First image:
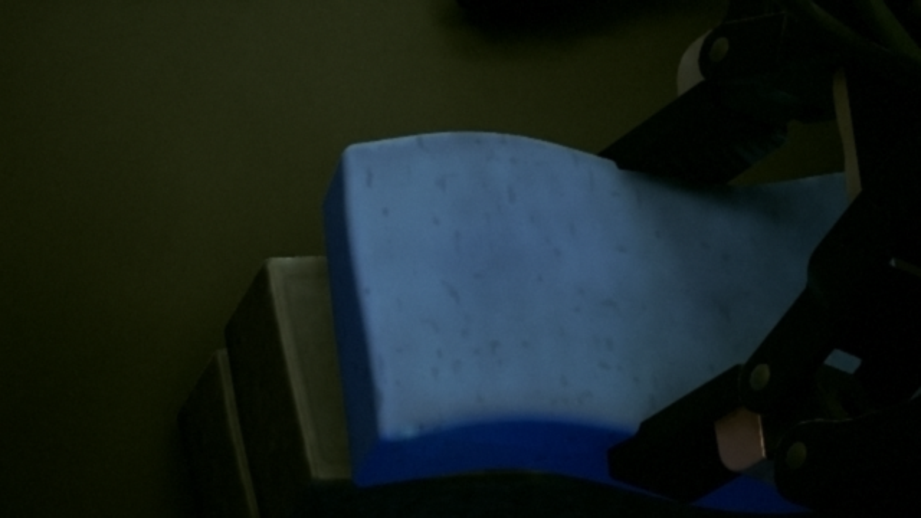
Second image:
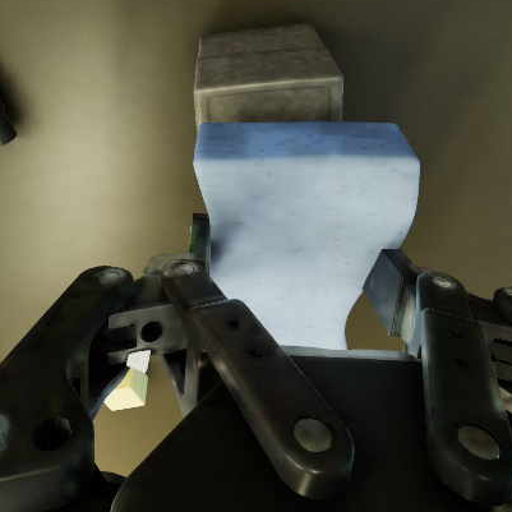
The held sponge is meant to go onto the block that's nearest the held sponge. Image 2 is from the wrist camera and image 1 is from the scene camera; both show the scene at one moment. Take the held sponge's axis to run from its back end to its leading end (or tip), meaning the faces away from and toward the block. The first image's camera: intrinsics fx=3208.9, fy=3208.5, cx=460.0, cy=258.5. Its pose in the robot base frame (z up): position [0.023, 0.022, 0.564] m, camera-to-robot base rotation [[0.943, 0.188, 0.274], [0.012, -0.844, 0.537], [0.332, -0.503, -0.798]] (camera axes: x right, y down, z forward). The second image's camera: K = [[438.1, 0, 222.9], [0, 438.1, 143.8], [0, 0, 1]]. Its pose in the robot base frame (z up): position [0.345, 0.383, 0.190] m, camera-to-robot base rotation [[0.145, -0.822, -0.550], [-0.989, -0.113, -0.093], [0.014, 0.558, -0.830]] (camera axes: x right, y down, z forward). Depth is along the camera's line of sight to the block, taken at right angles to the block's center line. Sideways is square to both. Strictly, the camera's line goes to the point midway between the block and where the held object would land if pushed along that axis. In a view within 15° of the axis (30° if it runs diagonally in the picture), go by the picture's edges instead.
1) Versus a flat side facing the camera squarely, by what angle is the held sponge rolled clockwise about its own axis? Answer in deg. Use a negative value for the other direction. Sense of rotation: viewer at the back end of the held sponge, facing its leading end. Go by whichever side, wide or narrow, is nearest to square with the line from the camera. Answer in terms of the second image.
13.5

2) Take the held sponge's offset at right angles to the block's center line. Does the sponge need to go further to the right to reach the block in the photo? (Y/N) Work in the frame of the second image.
N

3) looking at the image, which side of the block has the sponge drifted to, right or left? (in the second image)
right

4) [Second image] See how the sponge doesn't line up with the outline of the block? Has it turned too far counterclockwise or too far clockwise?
clockwise

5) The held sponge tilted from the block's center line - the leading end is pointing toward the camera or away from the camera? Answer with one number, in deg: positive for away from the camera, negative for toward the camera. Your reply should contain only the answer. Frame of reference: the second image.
-3.9

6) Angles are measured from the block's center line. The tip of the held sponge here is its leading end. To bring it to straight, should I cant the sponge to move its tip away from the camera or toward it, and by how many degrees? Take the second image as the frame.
Tip away from the camera, 3.9°

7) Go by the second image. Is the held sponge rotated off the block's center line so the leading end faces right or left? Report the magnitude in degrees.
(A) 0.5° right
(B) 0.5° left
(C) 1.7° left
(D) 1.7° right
D

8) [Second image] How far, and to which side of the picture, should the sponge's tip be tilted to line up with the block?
1.7° to the left

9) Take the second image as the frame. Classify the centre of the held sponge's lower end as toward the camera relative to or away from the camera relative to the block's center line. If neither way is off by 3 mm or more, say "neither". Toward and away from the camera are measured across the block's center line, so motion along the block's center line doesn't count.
neither

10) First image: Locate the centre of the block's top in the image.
(589, 360)

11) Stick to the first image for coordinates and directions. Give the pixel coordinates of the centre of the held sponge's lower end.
(607, 353)

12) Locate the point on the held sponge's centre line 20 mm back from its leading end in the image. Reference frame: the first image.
(639, 301)

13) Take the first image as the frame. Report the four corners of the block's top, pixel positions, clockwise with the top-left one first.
(261, 252), (836, 243), (903, 463), (311, 490)

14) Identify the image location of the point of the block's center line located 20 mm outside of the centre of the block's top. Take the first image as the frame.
(627, 310)

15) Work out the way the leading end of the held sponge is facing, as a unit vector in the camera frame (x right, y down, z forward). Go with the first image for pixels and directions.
[-0.26, 0.52, 0.81]

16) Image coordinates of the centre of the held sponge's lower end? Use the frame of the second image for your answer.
(281, 233)

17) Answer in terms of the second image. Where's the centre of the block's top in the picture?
(273, 221)

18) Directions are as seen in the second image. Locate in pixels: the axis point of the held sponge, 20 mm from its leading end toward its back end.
(287, 276)

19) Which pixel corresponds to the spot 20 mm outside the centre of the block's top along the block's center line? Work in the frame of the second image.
(279, 259)

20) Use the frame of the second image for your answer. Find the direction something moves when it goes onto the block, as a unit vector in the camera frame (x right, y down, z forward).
[-0.01, -0.56, 0.83]

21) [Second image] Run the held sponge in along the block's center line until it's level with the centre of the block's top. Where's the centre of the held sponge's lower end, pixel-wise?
(279, 220)

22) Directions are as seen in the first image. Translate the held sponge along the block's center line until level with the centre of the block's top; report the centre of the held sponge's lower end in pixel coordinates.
(594, 371)

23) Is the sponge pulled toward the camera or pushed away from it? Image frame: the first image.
pulled

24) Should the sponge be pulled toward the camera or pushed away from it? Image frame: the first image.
pushed

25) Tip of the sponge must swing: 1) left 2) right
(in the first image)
1

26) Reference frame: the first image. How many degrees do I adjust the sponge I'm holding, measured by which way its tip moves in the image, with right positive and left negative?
-3.7°
